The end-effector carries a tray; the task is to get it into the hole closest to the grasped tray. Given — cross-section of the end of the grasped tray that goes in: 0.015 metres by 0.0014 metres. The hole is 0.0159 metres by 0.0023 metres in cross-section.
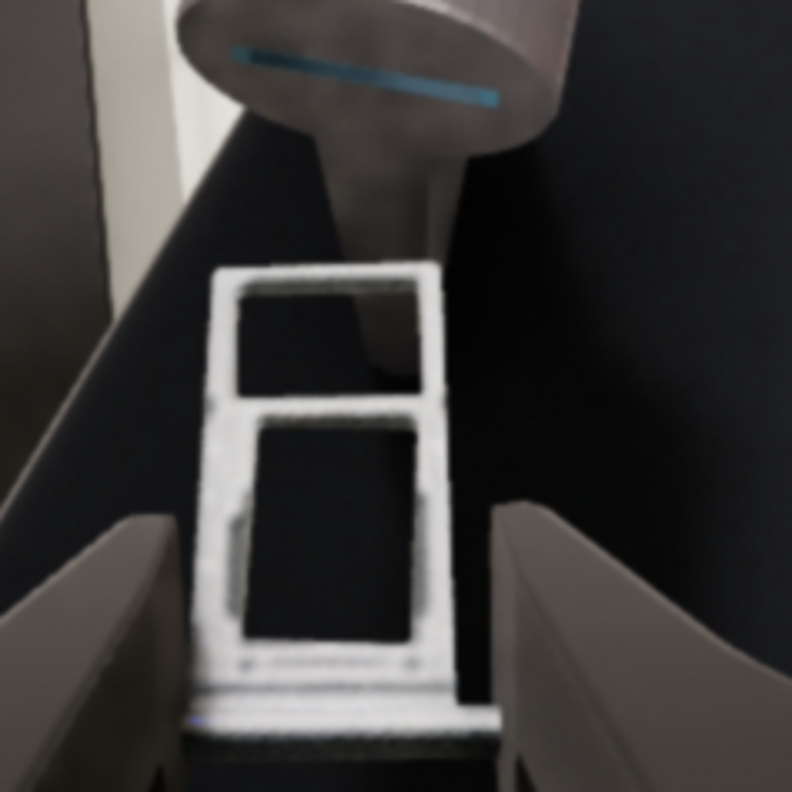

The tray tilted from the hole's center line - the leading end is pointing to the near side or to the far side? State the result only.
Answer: far side
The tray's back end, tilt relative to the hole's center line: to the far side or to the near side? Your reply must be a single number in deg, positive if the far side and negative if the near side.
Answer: -18.2
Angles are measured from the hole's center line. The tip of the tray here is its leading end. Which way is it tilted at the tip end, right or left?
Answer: left
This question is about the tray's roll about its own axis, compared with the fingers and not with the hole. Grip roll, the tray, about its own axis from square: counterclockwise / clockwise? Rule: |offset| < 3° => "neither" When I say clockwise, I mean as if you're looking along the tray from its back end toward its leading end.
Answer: neither
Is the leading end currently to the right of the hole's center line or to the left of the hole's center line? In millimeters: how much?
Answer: 0.5 mm right
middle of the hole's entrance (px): (363, 75)
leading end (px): (326, 268)
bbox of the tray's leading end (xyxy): [212, 260, 439, 275]
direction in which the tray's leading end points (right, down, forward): [0.00, -0.75, 0.66]
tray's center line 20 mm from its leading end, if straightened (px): (256, 572)
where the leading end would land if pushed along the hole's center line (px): (371, 75)
